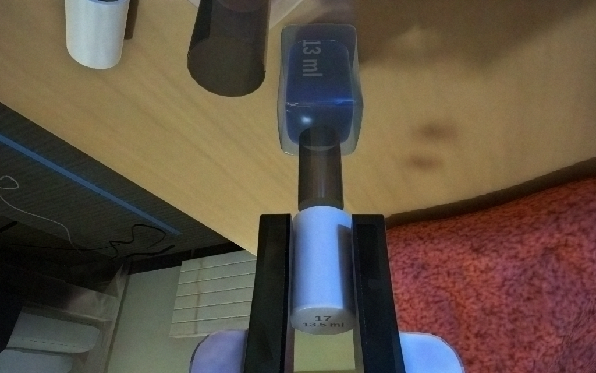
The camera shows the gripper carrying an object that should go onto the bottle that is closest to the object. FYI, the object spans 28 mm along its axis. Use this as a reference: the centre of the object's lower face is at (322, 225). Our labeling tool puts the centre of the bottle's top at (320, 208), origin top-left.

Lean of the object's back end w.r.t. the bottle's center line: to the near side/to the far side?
near side
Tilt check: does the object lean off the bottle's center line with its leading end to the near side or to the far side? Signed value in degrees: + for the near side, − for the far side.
-13
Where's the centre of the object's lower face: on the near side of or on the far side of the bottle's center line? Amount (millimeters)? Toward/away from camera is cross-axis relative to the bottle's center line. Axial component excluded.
0.3 mm to the near side
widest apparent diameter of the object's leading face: 62 px
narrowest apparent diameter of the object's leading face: 38 px
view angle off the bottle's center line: 63 deg
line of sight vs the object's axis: 53 deg
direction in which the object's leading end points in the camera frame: [0.03, -0.73, 0.69]
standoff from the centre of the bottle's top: 5.6 mm
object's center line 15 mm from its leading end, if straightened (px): (323, 278)
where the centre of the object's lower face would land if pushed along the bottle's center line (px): (321, 207)
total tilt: 13 deg
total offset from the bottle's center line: 0.4 mm
